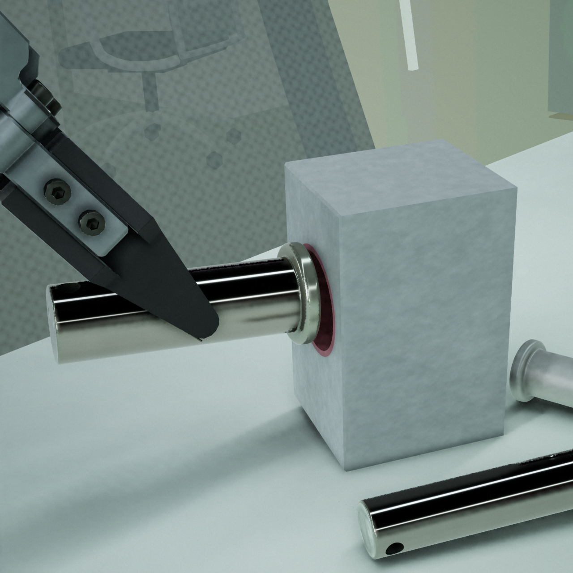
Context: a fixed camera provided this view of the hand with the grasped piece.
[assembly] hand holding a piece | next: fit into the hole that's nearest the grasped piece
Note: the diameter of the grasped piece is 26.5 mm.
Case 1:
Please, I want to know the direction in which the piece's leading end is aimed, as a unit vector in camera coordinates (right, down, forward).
[0.95, -0.12, 0.29]
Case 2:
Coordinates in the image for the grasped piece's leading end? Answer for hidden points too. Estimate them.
(304, 292)
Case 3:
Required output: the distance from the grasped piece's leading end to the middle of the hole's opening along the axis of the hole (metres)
0.003
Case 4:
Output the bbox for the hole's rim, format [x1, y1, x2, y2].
[298, 249, 332, 350]
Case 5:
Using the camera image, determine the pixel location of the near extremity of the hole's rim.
(330, 297)
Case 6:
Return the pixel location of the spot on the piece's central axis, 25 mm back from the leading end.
(211, 304)
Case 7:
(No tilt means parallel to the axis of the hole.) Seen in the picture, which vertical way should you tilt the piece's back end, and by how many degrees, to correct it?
Down, 2.8°
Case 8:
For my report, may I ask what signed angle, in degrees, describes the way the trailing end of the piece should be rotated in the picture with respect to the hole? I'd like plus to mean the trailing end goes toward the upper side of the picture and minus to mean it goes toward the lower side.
-2.8°
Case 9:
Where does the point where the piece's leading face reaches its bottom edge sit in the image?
(311, 343)
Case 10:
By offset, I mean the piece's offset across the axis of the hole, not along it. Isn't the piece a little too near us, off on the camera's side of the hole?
Yes
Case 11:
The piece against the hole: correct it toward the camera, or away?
away
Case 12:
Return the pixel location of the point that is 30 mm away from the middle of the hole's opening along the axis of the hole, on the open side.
(204, 320)
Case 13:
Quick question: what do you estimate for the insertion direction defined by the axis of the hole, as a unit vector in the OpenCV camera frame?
[0.95, -0.17, 0.27]
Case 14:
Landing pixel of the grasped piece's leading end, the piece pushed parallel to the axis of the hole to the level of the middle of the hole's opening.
(316, 290)
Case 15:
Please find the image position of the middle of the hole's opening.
(314, 300)
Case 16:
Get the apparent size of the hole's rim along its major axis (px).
103
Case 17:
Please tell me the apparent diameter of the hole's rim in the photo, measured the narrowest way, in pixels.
30
